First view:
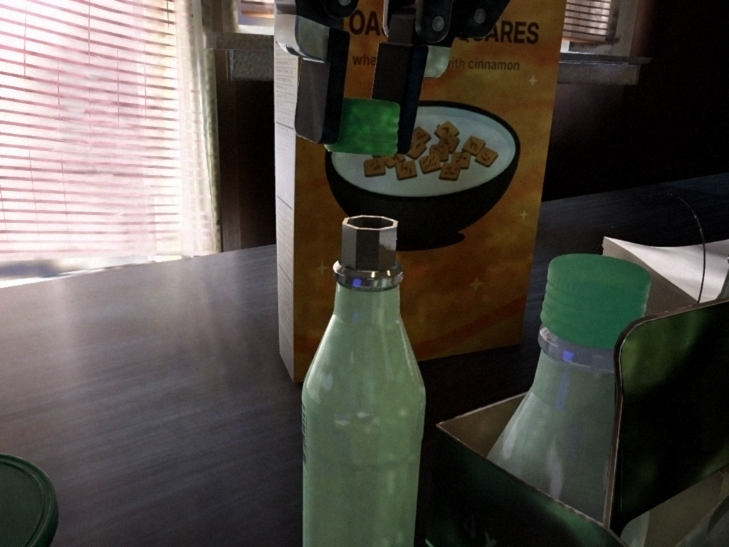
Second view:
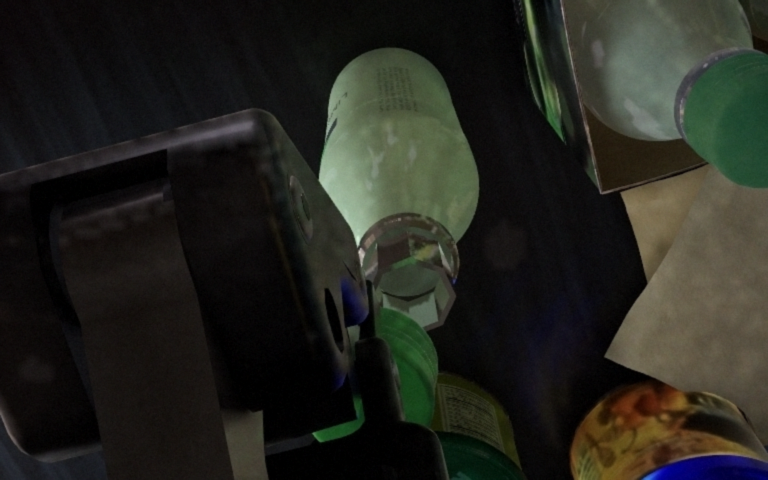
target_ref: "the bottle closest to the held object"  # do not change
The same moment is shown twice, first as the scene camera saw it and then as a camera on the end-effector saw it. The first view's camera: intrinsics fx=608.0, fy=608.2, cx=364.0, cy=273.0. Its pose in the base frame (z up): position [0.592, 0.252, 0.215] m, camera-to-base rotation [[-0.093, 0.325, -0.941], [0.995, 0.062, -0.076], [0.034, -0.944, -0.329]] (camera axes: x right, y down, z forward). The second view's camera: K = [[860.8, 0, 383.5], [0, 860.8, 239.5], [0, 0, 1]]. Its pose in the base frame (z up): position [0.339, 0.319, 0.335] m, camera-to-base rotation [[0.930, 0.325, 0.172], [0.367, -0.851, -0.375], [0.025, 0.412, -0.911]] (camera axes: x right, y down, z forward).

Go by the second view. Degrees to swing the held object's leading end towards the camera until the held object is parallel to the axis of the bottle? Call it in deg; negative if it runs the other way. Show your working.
If it were straight, the held object would be seen about 32° from end-on
It's seen about 28° from end-on
Its tail end leans 32 - 28 = 4° closer to the camera, so its leading end points farther from the camera
So: 4
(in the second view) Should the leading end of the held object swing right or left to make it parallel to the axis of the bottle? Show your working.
Leading end at [374, 360]
10 mm back along its center line: [370, 384]
If it were straight, that would be at [375, 387]
The difference has a component of 5.1 px left
At about 5.15 px/mm, that's 5.1 / 5.15 = 1.0 mm
Its tail end leans asin(1.0 / 10) = 6° that way, so its leading end points right
So: Left
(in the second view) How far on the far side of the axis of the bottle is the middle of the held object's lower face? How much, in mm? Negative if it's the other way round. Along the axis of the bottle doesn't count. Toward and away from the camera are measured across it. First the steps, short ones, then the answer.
The second view: leading end at [374, 360], bottle at [411, 297]
The first view: leading end at [360, 153], bottle at [370, 222]
Let g be the gap along the axis, d the offset away from the second view's camera, and s the offset to the right in the second view
s ≈ -8.7 mm
In the second view it looks 11.8 mm out along the axis: 0.48 g + 0.88 d + 0.04 s = 11.8
In the first view it looks 24.2 mm out along the axis: 0.97 g - 0.09 d - 0.23 s = 24.2
Solving: g = 23.0 mm, d = 1.3 mm
So: 1.3
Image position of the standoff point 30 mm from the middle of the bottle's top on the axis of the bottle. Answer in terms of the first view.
[373, 136]
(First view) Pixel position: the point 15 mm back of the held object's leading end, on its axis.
[363, 110]
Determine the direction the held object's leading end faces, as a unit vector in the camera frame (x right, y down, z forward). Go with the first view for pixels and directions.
[-0.08, 0.97, 0.21]
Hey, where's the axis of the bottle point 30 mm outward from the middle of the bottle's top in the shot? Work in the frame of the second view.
[419, 370]
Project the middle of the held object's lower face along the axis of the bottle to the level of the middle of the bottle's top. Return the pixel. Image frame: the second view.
[373, 305]
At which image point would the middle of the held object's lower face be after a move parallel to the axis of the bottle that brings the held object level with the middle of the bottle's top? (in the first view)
[358, 216]
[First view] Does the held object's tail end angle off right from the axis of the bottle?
Yes
